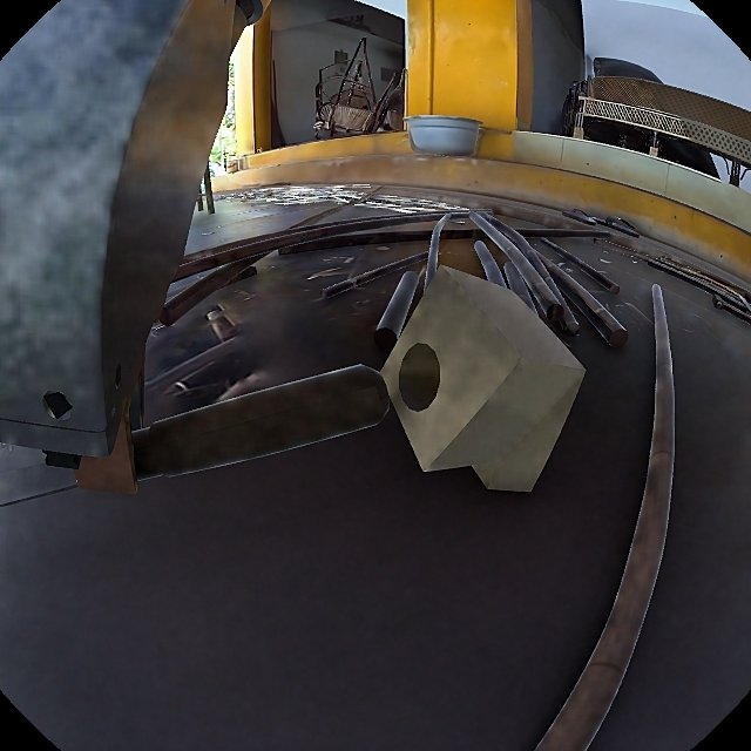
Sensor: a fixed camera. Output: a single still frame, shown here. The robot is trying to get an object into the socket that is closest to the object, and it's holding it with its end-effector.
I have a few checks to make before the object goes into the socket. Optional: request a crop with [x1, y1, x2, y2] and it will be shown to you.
[140, 190, 460, 510]
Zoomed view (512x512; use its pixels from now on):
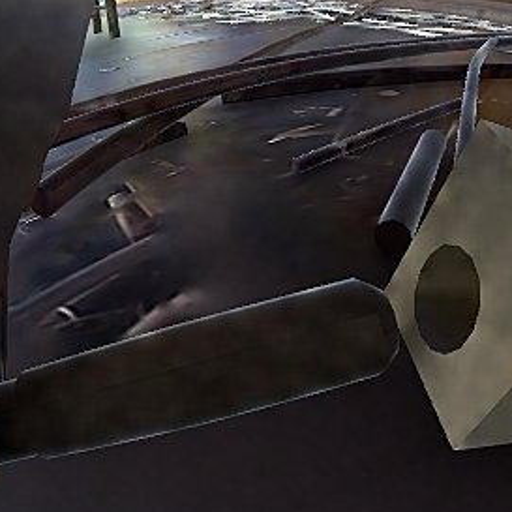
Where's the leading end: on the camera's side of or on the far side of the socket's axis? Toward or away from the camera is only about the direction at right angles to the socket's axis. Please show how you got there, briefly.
Leading end at [385, 321], socket at [444, 298]
Gap along the axis ≈ 14.4 mm
Pushed straight in, it lands at [426, 323]
Its miss has a component of 17.1 px away from the camera
Scale that way ≈ 1.95 px/mm
Offset = 17.1 / 1.95 = 8.8 mm
So: far side
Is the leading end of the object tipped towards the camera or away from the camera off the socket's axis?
towards
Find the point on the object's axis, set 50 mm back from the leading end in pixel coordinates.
[216, 367]
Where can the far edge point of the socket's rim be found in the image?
[414, 297]
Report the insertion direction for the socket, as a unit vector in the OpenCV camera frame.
[0.87, 0.07, 0.49]
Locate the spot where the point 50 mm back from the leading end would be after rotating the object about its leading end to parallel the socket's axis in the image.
[214, 311]
